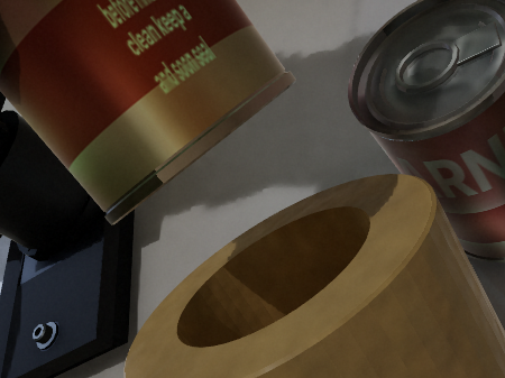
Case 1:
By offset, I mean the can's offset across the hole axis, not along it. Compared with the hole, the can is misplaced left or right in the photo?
Right
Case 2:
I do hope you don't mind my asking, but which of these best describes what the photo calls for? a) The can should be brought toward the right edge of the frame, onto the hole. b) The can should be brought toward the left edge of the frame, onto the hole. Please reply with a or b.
b
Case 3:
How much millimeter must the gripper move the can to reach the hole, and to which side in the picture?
2 mm to the left
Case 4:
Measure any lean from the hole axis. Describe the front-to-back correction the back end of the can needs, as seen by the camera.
Leaning toward the camera
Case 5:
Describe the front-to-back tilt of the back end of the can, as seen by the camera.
Leaning away from the camera
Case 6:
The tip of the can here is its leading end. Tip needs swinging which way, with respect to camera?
Away from the camera.
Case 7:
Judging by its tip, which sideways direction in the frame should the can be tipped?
Left
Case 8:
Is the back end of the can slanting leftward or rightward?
It slants leftward.
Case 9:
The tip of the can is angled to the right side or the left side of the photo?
It is angled to the right side.
